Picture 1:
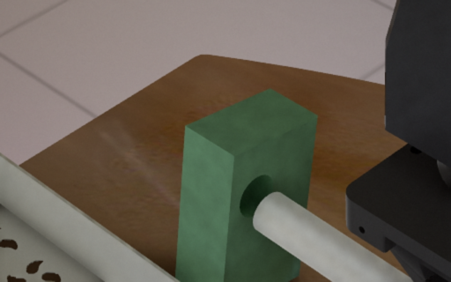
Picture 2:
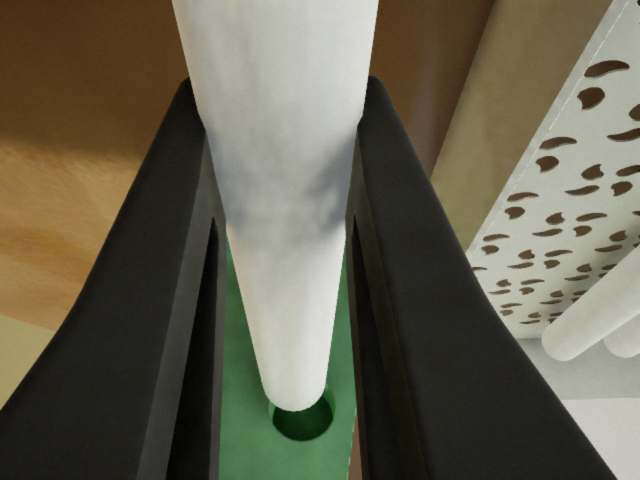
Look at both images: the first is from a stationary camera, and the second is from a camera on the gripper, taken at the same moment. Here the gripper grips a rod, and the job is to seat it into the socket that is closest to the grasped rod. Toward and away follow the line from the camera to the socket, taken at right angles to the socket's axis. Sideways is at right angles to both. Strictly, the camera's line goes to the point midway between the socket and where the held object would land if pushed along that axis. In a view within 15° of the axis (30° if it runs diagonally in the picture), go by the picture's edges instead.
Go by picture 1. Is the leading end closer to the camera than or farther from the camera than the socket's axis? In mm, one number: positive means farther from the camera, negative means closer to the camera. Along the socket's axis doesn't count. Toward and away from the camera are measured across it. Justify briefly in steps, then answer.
Leading end at (268, 211), socket at (256, 196)
Gap along the axis ≈ 4.2 mm
Pushed straight in, it lands at (261, 206)
Its miss has a component of 9.4 px farther from the camera
Scale that way ≈ 1.44 px/mm
Offset = 9.4 / 1.44 = 6.5 mm
Final answer: +6.5
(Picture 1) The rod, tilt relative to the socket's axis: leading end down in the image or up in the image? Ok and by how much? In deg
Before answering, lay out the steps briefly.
Leading end at (268, 211)
30 mm back along its center line: (325, 249)
If it were straight, that would be at (325, 247)
The difference has a component of 1.6 px down in the image
At about 2.68 px/mm, that's 1.6 / 2.68 = 0.6 mm
Its back end leans asin(0.6 / 30) = 1° that way, so its leading end points up in the image
Final answer: 1 deg up
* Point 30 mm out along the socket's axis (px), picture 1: (313, 232)
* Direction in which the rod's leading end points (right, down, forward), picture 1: [-0.69, -0.44, 0.58]
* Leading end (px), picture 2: (294, 379)
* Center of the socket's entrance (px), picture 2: (302, 406)
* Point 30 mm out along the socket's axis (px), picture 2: (300, 384)
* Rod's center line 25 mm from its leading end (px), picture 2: (292, 355)
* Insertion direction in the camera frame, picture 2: [-0.01, 0.39, 0.92]
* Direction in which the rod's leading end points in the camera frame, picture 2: [-0.02, 0.41, 0.91]
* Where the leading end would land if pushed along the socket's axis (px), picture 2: (294, 382)
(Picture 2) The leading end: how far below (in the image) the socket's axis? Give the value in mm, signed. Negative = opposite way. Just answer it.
-6.6
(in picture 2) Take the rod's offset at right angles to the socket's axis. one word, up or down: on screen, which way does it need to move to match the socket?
down
